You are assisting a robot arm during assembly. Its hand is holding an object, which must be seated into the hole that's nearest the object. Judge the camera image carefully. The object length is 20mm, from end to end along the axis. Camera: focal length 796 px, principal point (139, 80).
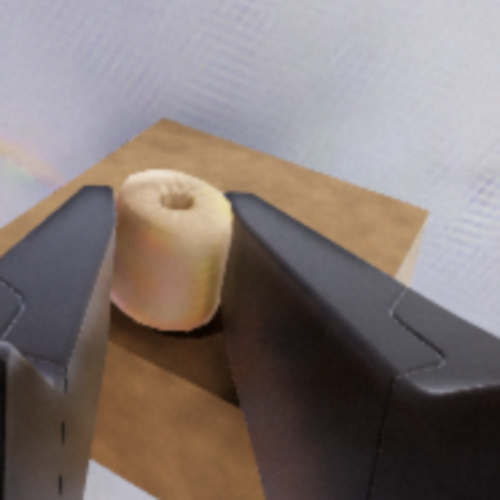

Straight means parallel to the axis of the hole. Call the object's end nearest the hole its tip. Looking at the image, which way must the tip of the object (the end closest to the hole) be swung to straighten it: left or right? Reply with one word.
right
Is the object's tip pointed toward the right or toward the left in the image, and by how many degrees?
Toward the left, 2°
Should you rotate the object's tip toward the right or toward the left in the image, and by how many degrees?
Toward the right, 2°
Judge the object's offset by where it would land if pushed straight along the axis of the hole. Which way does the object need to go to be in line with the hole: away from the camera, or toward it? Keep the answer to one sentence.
It needs to go away from the camera.
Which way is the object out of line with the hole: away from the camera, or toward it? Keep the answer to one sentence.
It is out of line toward the camera.
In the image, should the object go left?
No
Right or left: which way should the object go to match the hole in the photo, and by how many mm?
Right, 2 mm
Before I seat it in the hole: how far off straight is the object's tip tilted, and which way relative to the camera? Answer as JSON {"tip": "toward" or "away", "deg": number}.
{"tip": "away", "deg": 16}
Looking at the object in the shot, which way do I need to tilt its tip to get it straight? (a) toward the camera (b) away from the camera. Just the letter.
a
